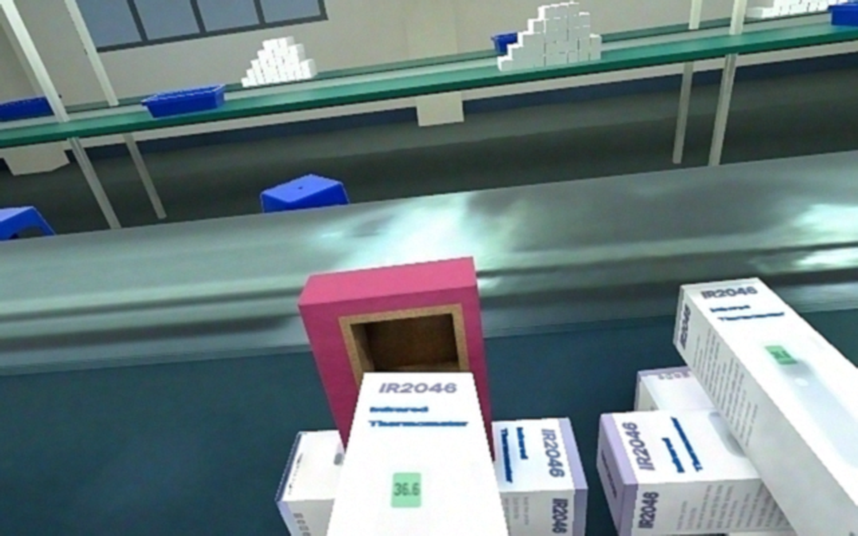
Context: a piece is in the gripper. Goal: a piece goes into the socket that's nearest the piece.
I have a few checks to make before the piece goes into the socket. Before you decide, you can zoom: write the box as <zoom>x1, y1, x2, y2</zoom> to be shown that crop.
<zoom>290, 216, 610, 536</zoom>
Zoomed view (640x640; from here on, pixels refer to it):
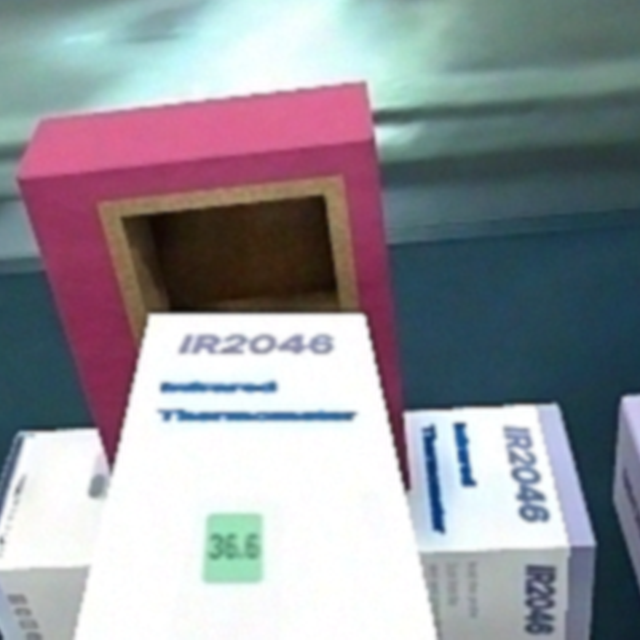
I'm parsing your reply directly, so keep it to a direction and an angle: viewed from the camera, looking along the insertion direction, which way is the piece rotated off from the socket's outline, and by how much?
clockwise 8°
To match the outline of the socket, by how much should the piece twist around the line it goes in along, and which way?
Anticlockwise, 8°.
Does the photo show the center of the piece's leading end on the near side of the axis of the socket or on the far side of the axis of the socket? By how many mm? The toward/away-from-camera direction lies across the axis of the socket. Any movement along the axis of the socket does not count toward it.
13.5 mm to the far side
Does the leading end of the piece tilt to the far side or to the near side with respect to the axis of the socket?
far side
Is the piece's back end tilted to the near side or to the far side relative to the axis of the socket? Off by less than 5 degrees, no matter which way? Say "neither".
near side
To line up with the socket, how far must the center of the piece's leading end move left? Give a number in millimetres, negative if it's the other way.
5.7
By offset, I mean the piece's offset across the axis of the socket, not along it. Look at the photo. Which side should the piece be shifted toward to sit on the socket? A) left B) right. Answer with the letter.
A
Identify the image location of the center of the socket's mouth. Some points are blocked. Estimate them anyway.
(238, 285)
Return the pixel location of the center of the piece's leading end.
(256, 406)
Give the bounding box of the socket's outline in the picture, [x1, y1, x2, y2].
[120, 194, 346, 367]
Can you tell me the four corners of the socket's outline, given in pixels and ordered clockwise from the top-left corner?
(120, 216), (324, 194), (346, 349), (160, 367)
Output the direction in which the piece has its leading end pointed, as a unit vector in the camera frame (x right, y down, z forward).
[-0.02, -0.26, 0.96]
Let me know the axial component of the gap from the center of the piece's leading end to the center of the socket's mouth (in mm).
25.4
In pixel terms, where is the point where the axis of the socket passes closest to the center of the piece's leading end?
(233, 361)
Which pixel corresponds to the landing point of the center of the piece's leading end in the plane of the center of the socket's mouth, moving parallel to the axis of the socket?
(259, 328)
